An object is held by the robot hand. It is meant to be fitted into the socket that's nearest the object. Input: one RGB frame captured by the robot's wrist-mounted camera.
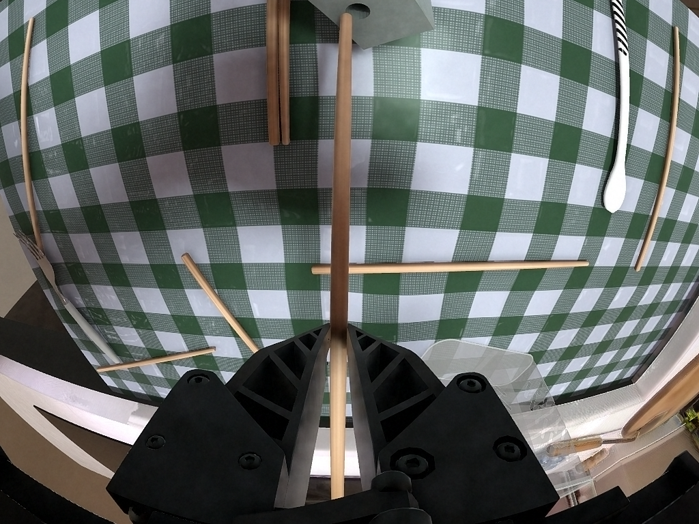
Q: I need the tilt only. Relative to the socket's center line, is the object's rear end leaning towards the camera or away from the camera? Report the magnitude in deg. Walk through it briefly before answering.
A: If it were straight, the object would be seen about 45° from end-on
It's seen about 54° from end-on
Its rear end leans 54 - 45 = 9° away from the camera, so its leading end points towards the camera
Answer: away, 9°
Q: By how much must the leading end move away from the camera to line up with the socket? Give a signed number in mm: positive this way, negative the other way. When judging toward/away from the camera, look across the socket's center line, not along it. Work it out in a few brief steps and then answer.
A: Leading end at [346, 14], socket at [357, 11]
Gap along the axis ≈ 2.3 mm
Pushed straight in, it lands at [346, 10]
Its miss has a component of 0.3 px towards the camera
Scale that way ≈ 1.68 px/mm
Offset = 0.3 / 1.68 = 0.2 mm
Answer: 0.2
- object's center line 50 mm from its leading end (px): [342, 132]
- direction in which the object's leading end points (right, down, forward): [0.02, -0.99, -0.16]
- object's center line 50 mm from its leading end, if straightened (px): [342, 124]
